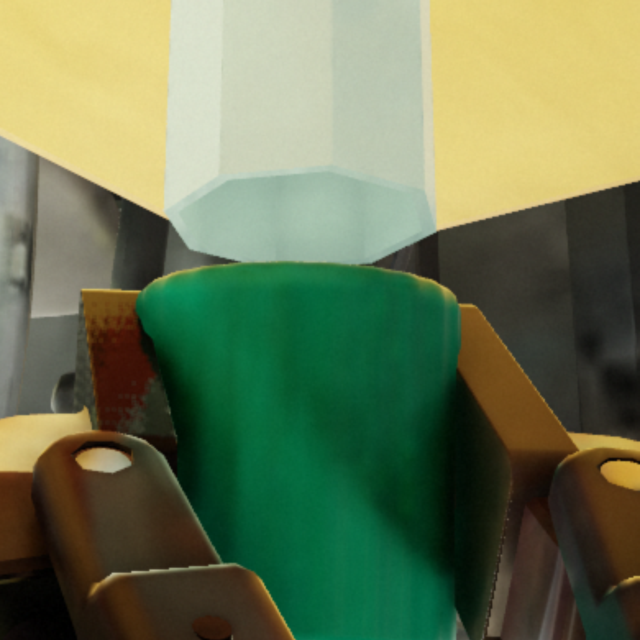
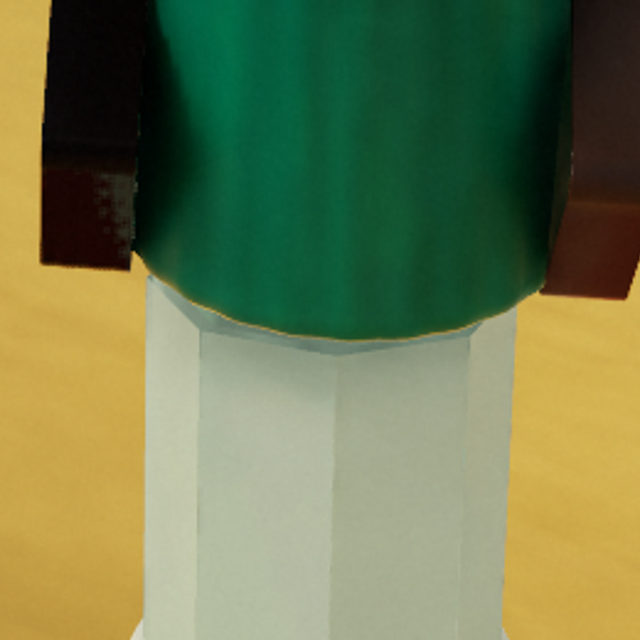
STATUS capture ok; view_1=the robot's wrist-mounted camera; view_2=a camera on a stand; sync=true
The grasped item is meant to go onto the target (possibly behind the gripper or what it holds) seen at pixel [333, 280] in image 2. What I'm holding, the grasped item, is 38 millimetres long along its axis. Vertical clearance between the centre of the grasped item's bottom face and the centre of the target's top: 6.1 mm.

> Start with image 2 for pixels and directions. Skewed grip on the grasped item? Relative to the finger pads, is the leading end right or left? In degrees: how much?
right, 2°
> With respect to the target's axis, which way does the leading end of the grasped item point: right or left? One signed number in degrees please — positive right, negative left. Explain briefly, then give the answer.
Leading end at (345, 236)
10 mm back along its center line: (351, 121)
If it were straight, that would be at (350, 114)
The difference has a component of 1.6 px right
At about 13.17 px/mm, that's 1.6 / 13.17 = 0.1 mm
Its back end leans asin(0.1 / 10) = 1° that way, so its leading end points left
So: -1
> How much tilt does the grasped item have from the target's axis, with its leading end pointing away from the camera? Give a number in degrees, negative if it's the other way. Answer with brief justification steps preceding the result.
If it were straight, the grasped item would be seen about 68° from end-on
It's seen about 60° from end-on
Its back end leans 68 - 60 = 8° towards the camera, so its leading end points away from the camera
So: 8
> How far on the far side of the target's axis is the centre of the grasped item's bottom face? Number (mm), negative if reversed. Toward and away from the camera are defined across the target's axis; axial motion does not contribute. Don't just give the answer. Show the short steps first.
Image 2: leading end at (345, 236), target at (333, 280)
Image 1: leading end at (295, 294), target at (299, 222)
Let g be the gap along the axis, d the offset away from image 2's camera, and s the offset to the right in image 2
s ≈ 0.9 mm
In image 2 it looks 3.5 mm out along the axis: 0.92 g + 0.39 d = 3.5
In image 1 it looks 7.8 mm out along the axis: 0.92 g - 0.37 d + 0.09 s = 7.8
Solving: g = 6.2 mm, d = -5.6 mm
So: -5.6
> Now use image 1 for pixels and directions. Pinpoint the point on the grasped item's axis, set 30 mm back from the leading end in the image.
(290, 573)
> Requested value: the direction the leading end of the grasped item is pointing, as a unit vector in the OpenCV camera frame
[0.06, -0.98, 0.21]
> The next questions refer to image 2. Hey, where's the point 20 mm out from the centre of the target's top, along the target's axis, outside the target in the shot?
(341, 41)
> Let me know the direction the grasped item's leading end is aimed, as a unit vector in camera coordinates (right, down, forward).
[-0.10, 0.83, 0.55]
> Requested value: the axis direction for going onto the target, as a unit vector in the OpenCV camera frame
[-0.08, 0.90, 0.43]
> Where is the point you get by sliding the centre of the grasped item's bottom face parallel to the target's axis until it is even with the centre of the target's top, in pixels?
(343, 308)
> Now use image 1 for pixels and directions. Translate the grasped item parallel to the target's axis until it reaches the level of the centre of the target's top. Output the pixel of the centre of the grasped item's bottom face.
(295, 242)
